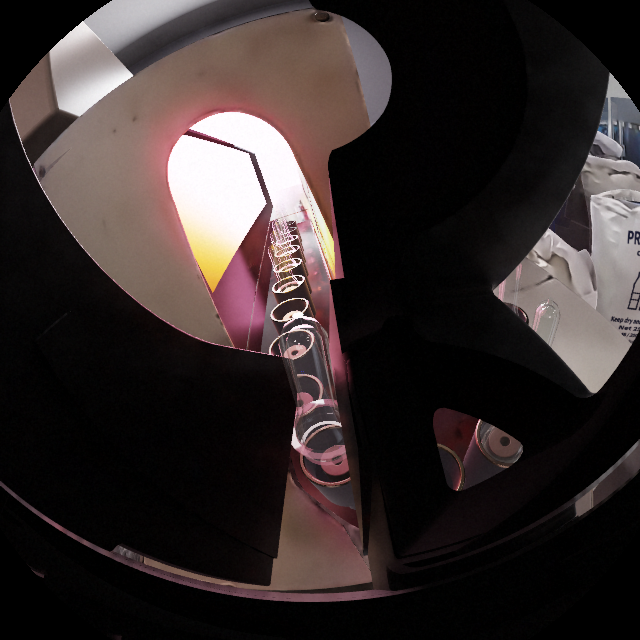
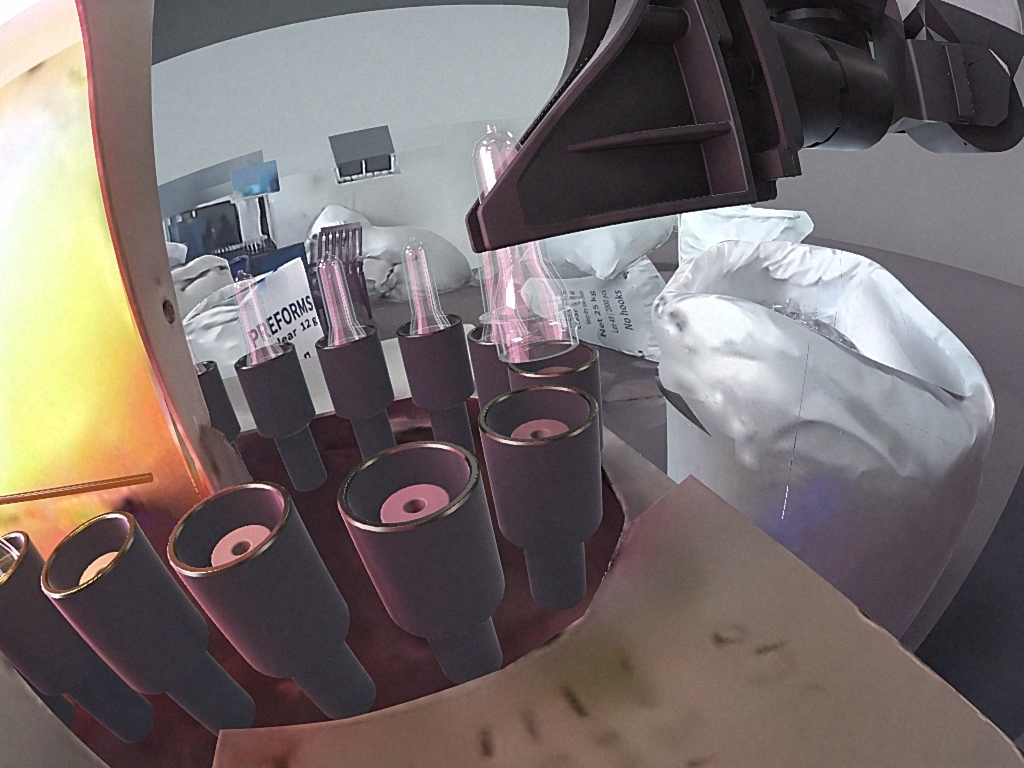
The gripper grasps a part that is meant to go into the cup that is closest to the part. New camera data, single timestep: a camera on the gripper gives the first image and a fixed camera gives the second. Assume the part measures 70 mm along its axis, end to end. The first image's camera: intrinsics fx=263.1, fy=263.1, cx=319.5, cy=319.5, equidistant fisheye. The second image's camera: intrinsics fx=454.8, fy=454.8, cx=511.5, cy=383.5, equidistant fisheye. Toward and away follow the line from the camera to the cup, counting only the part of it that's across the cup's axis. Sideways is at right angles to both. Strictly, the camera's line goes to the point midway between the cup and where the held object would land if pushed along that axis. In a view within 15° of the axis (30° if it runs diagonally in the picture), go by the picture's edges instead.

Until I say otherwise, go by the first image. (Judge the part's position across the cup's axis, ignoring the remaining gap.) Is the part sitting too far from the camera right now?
No
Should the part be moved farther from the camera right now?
Yes
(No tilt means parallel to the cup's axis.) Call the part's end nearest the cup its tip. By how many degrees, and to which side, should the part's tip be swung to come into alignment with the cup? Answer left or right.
8 degrees, right
